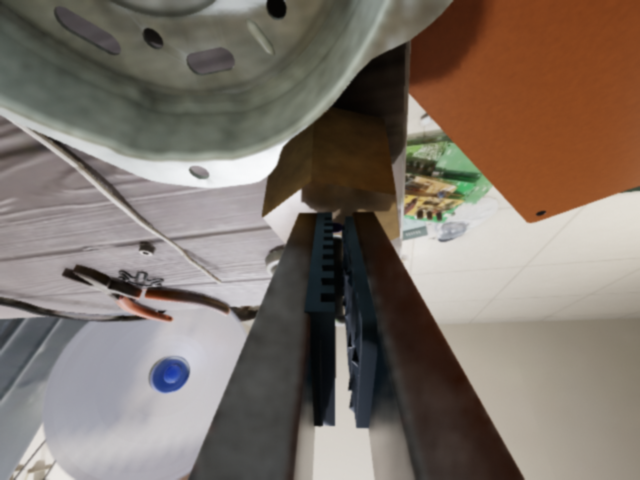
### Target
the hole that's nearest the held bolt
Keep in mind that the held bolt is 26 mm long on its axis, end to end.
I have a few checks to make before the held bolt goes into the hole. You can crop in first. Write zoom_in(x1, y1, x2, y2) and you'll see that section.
zoom_in(270, 200, 420, 350)
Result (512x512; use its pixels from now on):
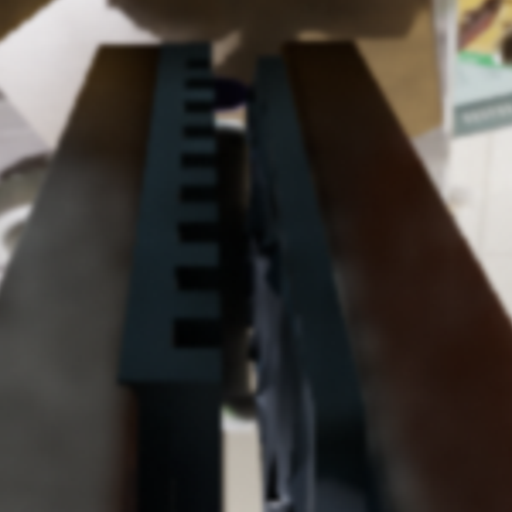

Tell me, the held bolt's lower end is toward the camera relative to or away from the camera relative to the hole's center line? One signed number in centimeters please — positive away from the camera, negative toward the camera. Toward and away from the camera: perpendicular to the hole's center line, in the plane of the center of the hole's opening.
-0.01
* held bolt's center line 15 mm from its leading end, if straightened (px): (226, 280)
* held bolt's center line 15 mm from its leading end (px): (226, 292)
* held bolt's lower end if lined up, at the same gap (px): (219, 123)
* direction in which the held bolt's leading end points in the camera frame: [0.00, -0.98, 0.18]
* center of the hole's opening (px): (219, 95)
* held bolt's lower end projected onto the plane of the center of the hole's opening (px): (224, 94)

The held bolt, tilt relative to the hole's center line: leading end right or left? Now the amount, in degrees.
0.0°
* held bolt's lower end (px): (224, 122)

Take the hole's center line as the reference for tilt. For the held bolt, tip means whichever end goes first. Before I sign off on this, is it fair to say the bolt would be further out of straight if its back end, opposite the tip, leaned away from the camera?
Yes
